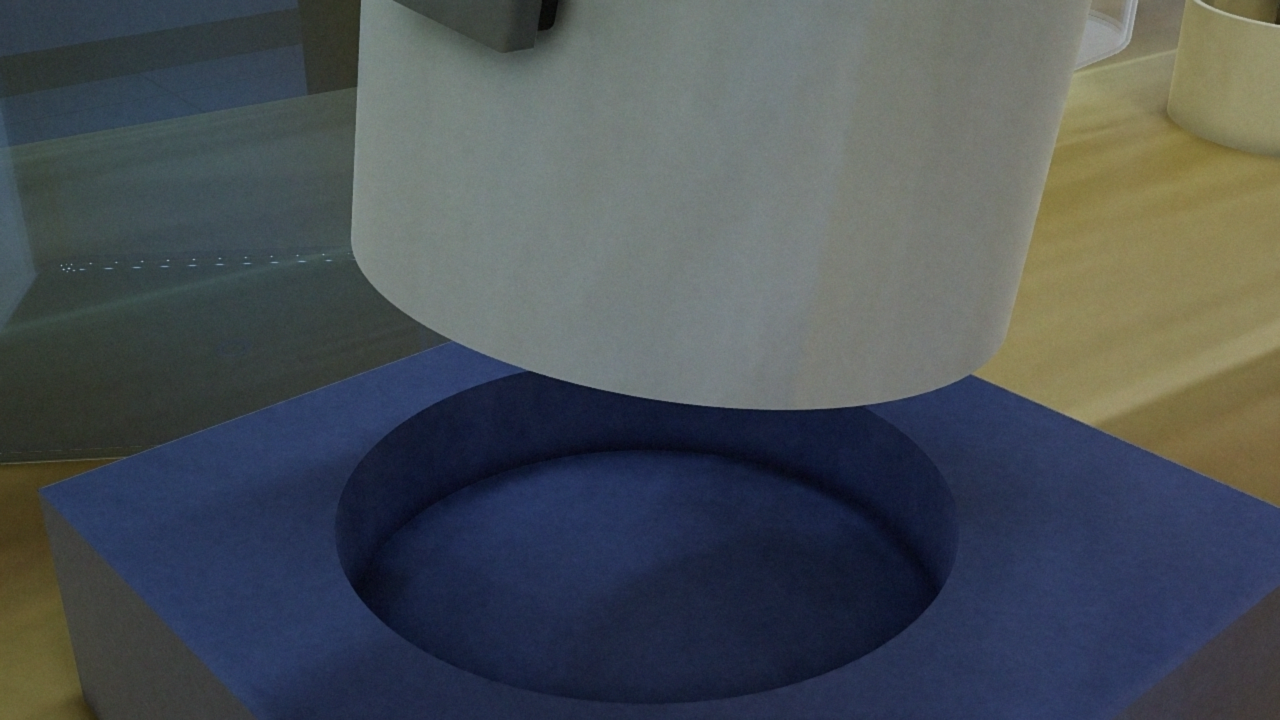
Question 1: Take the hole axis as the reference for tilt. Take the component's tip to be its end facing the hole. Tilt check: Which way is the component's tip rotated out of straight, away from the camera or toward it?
The tip is rotated 2° toward the camera.
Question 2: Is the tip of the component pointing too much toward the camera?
Yes
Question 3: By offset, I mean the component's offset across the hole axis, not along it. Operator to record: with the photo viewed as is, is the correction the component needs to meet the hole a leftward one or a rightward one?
Leftward
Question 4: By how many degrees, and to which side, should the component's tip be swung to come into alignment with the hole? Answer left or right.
7 degrees, right
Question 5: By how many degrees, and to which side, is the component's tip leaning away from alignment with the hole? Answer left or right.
7 degrees, left
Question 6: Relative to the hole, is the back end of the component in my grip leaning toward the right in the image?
Yes
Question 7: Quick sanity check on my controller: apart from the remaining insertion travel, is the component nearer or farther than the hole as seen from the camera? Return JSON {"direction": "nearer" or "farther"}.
{"direction": "farther"}
